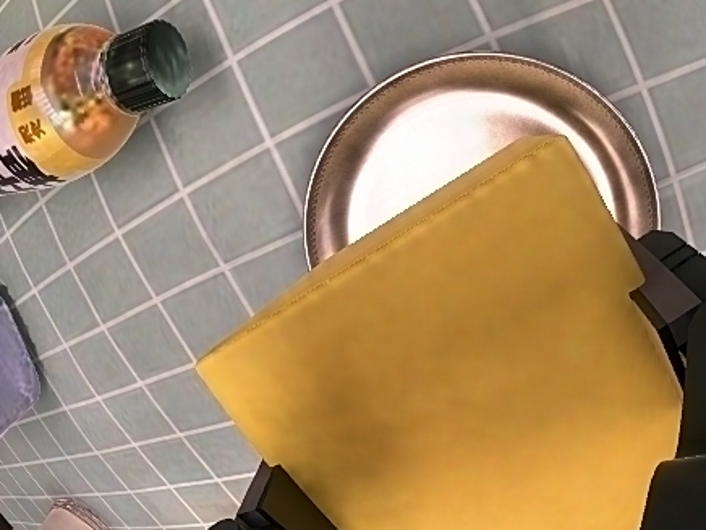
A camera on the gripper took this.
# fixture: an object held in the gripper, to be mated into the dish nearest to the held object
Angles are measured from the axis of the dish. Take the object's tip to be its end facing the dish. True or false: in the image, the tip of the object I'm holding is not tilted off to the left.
True
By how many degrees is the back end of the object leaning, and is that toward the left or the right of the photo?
2°, toward the left.
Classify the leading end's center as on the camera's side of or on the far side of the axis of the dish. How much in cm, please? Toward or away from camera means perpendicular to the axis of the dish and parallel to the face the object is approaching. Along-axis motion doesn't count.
0.58 cm to the far side
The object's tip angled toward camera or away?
away
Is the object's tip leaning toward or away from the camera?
It's leaning away from the camera.
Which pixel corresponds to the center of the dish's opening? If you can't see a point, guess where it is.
[483, 243]
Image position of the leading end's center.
[480, 305]
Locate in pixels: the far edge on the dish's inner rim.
[497, 391]
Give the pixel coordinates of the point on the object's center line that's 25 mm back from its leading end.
[478, 340]
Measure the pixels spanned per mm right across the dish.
2.7
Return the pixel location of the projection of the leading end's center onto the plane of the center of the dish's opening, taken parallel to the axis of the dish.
[476, 259]
